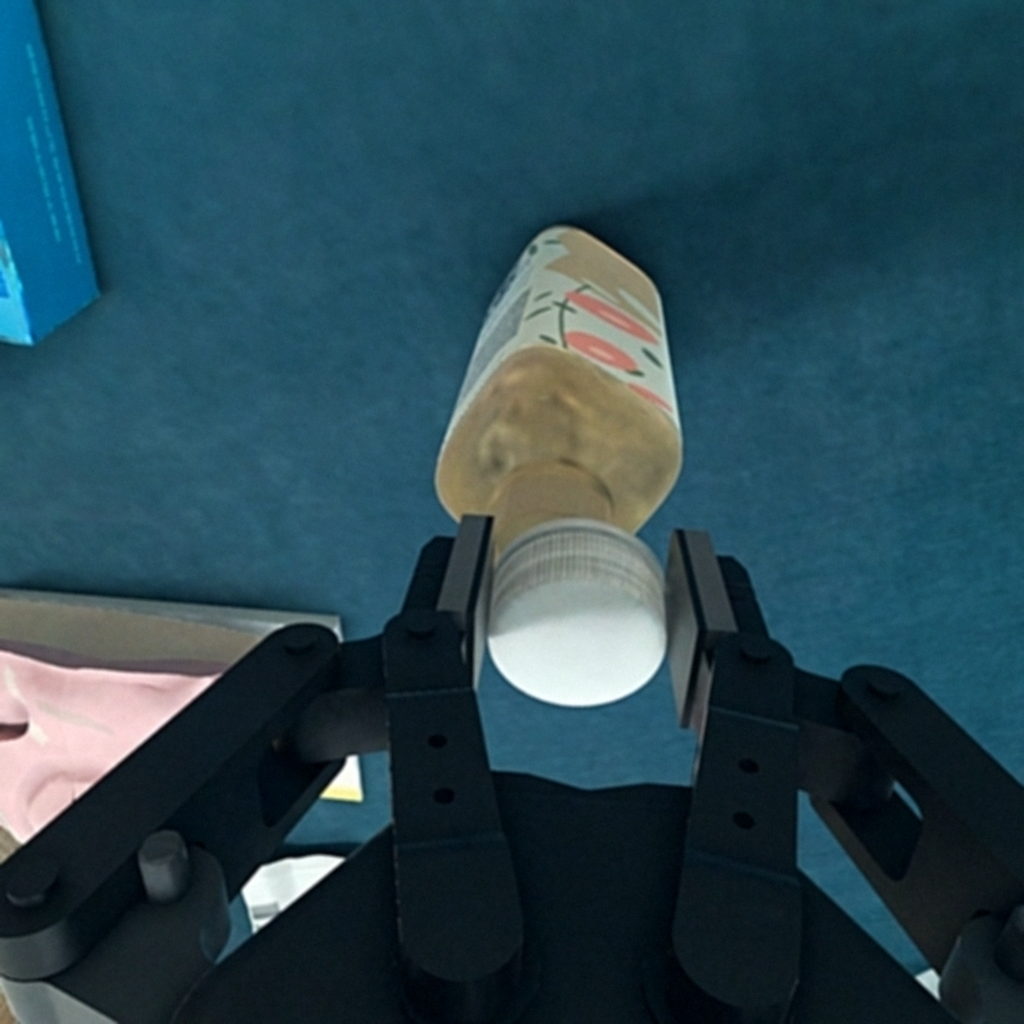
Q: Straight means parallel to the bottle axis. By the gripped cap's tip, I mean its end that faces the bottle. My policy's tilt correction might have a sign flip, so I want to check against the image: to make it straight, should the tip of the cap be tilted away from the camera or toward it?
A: The tip should be tilted away from the camera.

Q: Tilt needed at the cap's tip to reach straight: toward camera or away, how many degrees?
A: Away, 2°

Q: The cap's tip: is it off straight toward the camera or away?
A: Toward, by 2°.

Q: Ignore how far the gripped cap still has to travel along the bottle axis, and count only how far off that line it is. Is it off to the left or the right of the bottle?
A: right

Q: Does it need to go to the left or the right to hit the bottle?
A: left

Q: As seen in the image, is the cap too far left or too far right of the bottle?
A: Too far right

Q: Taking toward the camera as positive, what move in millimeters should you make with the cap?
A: -4.0 mm

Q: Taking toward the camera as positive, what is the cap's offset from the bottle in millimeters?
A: 4.0 mm

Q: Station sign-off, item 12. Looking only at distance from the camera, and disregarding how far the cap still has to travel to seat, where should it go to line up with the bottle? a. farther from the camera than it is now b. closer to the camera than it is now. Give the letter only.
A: a
